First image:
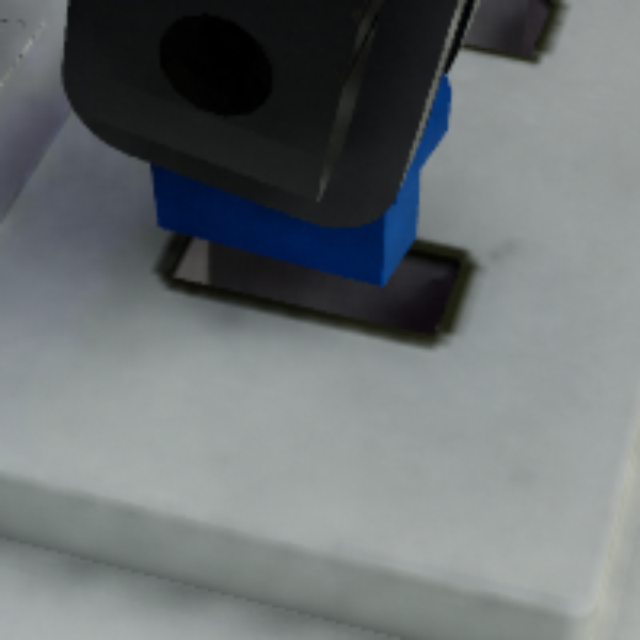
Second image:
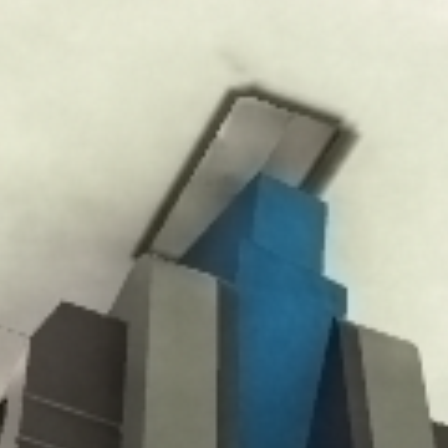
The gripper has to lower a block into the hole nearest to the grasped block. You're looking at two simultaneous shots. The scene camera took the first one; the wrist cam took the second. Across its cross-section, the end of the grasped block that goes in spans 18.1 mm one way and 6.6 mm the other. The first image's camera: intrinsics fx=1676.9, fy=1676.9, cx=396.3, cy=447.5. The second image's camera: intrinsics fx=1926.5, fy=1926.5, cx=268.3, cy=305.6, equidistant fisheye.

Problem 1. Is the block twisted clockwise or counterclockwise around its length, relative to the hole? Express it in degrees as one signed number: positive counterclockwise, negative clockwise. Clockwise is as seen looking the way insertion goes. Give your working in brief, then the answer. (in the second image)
Across its leading end, its midline runs from [201, 232] to [271, 263]
Matched to the hole, that would run from [199, 235] to [273, 260]
So it's rolled about 7° clockwise
=> -7

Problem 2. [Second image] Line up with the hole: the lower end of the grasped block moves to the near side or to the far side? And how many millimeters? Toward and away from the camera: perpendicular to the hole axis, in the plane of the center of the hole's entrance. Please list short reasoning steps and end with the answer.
The second image: leading end at [236, 247], hole at [239, 196]
The first image: leading end at [287, 231], hole at [316, 266]
Let g be the gap along the axis, d the offset away from the second image's camera, and s the offset to the right in the second image
s ≈ 0.0 mm
In the second image it looks 4.1 mm out along the axis: 0.71 g + 0.7 d = 4.1
In the first image it looks -2.2 mm across the axis (right is positive): -0.99 d + 0.12 s = -2.2
Solving: g = 3.6 mm, d = 2.2 mm
=> near side, 2.2 mm

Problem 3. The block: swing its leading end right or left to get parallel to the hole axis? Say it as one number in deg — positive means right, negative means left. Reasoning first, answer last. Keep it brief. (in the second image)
Leading end at [236, 247]
10 mm back along its center line: [225, 346]
If it were straight, that would be at [231, 342]
The difference has a component of 5.7 px left
At about 13.04 px/mm, that's 5.7 / 13.04 = 0.4 mm
Its rear end leans asin(0.4 / 10) = 2° that way, so its leading end points right
=> -2

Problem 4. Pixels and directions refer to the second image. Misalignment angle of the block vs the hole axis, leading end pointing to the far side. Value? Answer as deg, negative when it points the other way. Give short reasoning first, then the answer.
If it were straight, the block would be seen about 47° from end-on
It's seen about 49° from end-on
Its rear end leans 49 - 47 = 2° to the far side, so its leading end points to the near side
=> -2

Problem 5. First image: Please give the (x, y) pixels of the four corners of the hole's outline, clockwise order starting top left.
[204, 202], [460, 258], [435, 334], [167, 274]

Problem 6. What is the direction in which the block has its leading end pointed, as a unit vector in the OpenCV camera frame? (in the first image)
[-0.02, 0.69, 0.72]

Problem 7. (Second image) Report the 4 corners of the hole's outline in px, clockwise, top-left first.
[240, 95], [341, 130], [238, 288], [144, 259]

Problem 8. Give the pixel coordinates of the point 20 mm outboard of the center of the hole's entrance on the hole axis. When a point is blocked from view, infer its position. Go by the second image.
[229, 389]

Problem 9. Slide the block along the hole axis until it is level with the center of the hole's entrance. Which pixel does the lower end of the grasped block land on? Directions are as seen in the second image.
[238, 216]

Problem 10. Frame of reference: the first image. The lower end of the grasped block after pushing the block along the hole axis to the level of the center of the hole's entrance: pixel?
[286, 267]

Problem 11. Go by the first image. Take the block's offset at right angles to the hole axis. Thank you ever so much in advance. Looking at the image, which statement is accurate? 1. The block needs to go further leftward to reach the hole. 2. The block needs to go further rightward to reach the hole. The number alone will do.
2

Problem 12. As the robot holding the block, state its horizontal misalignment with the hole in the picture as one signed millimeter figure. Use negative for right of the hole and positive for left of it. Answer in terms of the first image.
+2.2 mm
